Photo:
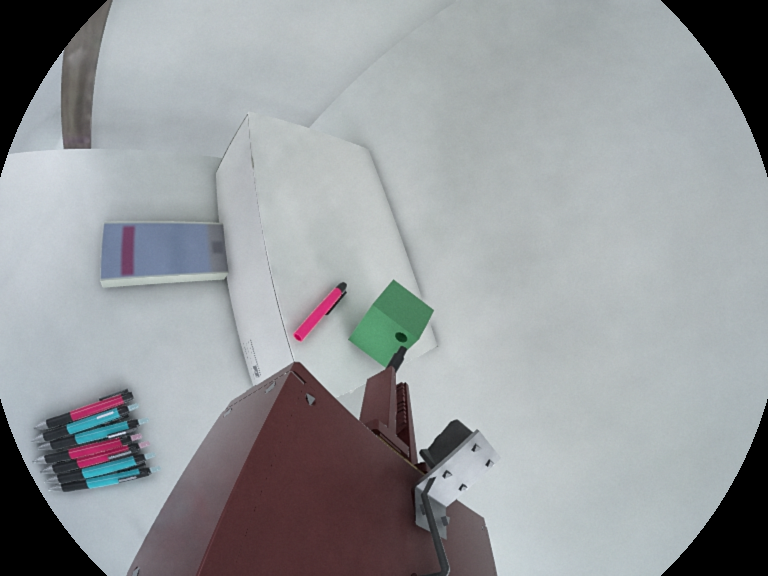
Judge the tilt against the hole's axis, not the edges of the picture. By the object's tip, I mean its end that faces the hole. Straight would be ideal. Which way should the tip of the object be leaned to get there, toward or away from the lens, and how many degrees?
Away from the lens, 7.5°
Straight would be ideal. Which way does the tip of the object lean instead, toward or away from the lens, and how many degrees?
Toward the lens, 7.5°
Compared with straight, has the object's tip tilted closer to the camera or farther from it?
Closer to the camera.
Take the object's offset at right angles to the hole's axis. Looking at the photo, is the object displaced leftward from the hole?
No
